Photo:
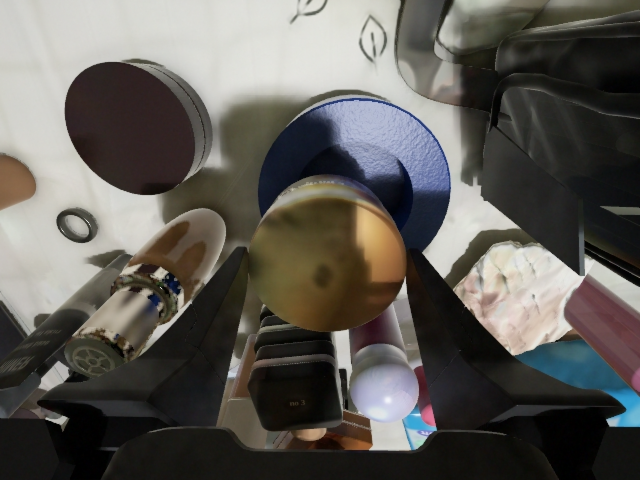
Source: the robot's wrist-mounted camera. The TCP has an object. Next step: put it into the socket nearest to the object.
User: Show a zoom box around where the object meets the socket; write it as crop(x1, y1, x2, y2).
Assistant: crop(170, 90, 480, 400)
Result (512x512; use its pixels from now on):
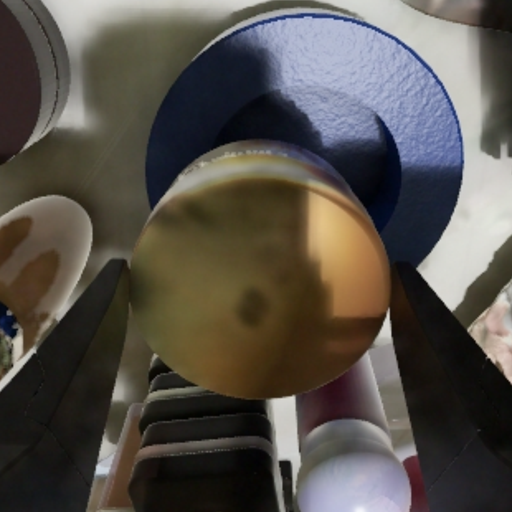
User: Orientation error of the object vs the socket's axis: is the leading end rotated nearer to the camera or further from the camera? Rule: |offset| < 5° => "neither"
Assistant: neither
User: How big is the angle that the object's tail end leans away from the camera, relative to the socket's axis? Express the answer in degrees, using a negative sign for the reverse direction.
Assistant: -2
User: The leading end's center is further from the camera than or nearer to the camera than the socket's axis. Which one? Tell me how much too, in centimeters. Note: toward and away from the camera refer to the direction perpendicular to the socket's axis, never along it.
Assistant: further, 0.85 cm
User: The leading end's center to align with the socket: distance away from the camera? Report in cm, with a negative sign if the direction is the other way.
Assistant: -0.85
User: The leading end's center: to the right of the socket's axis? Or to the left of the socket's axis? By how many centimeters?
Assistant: left, 1.63 cm
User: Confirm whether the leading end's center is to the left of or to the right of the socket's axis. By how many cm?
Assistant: left, 1.63 cm
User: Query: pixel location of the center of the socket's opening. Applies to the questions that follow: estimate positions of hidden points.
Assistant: [302, 185]
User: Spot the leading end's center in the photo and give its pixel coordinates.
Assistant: [259, 239]
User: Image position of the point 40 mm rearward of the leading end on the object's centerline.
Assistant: [258, 301]
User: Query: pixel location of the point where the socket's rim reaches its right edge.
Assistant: [401, 178]
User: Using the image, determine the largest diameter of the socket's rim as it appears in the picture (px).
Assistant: 198 px
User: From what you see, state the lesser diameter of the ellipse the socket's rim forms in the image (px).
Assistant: 184 px
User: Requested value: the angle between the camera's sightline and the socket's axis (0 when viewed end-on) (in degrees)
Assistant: 21°
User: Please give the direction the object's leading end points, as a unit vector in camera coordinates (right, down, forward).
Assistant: [0.02, -0.43, 0.90]
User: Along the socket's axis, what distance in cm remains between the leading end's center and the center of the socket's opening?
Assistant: 2.48 cm
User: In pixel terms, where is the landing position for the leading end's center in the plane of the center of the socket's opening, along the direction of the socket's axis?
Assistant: [260, 210]
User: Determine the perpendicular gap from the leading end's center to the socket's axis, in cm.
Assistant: 1.83 cm
